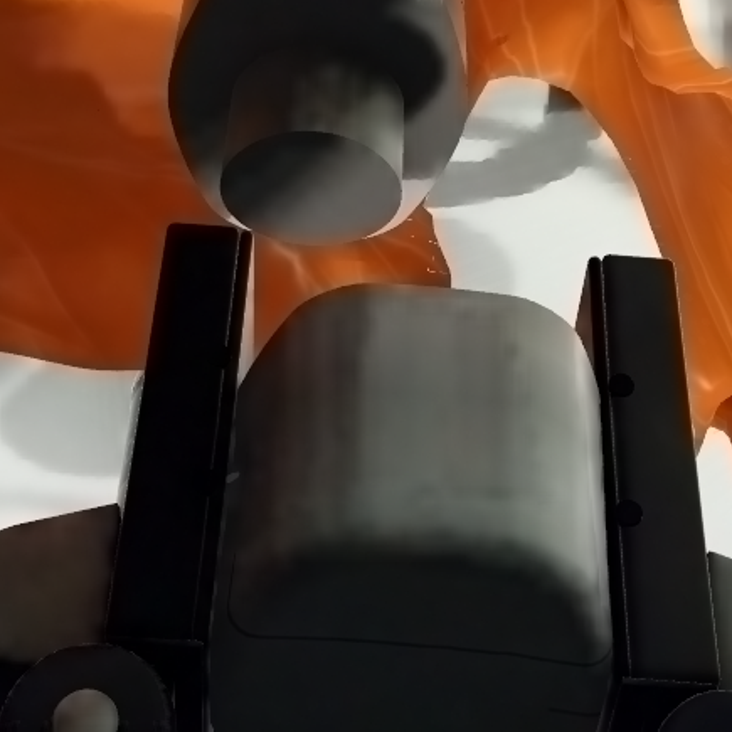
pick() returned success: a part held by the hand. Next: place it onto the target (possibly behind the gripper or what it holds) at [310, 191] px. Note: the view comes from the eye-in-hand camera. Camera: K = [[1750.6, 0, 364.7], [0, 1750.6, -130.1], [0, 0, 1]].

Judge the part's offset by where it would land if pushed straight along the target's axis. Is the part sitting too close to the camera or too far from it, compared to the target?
Too close
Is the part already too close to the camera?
Yes
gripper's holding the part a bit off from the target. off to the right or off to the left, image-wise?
to the right
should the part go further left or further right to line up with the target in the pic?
further left
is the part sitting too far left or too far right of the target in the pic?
too far right
